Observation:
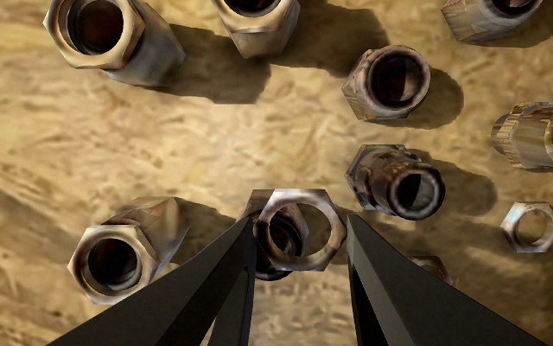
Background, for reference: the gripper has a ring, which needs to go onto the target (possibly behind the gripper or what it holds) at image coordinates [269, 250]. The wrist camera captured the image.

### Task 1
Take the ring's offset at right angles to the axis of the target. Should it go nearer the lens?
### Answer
No
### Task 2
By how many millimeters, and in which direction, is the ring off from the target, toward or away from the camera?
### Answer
8.3 mm toward the camera
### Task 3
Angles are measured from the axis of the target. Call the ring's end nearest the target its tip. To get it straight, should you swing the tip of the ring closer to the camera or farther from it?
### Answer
farther
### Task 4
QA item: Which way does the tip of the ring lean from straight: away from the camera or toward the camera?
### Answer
The tip leans 7° toward the camera.
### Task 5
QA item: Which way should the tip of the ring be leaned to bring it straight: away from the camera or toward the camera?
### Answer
The tip should be leaned 7° away from the camera.
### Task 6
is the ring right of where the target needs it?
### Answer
yes
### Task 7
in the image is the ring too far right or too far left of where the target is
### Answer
too far right
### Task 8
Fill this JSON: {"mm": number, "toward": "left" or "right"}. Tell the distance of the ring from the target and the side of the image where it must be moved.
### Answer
{"mm": 10.3, "toward": "left"}
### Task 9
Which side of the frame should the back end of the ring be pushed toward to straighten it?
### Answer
Right
